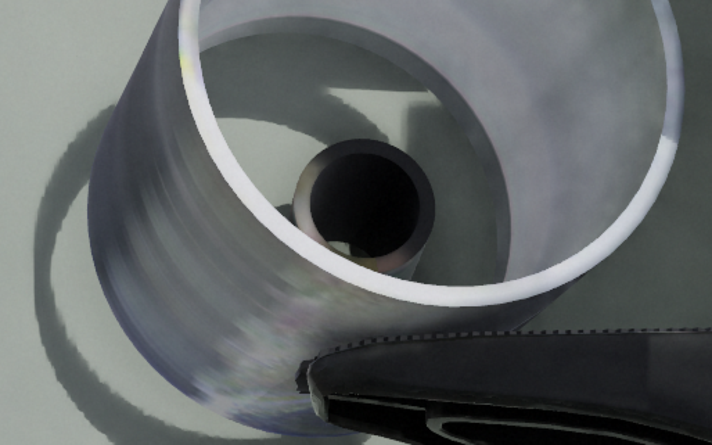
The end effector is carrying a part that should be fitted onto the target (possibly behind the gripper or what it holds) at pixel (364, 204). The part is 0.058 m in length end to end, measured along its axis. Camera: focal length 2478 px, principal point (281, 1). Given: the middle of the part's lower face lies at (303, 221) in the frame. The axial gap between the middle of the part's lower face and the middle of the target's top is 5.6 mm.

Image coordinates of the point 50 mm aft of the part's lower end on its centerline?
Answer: (415, 78)
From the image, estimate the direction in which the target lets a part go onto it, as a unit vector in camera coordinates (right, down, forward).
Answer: [-0.09, 0.41, 0.91]
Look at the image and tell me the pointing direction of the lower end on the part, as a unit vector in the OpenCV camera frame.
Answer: [-0.23, 0.38, 0.90]
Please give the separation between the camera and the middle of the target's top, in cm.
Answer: 31.4 cm
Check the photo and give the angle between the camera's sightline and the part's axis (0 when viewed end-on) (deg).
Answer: 22°
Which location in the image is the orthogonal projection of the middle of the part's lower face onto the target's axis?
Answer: (369, 189)
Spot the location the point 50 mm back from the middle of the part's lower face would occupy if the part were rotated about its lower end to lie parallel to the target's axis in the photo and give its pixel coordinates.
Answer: (348, 66)
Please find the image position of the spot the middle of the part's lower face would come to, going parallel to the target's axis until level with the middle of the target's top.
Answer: (299, 235)
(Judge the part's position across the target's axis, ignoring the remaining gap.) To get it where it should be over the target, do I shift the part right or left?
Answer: right
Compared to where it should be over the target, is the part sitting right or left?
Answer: left
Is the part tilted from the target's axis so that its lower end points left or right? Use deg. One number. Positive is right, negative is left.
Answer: -8
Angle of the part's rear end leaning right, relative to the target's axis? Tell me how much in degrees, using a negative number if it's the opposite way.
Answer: 8
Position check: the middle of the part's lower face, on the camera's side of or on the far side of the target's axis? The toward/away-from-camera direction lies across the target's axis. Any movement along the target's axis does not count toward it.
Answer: camera's side
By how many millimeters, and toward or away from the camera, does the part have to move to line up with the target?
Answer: 6.7 mm away from the camera.
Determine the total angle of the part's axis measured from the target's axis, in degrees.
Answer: 8°
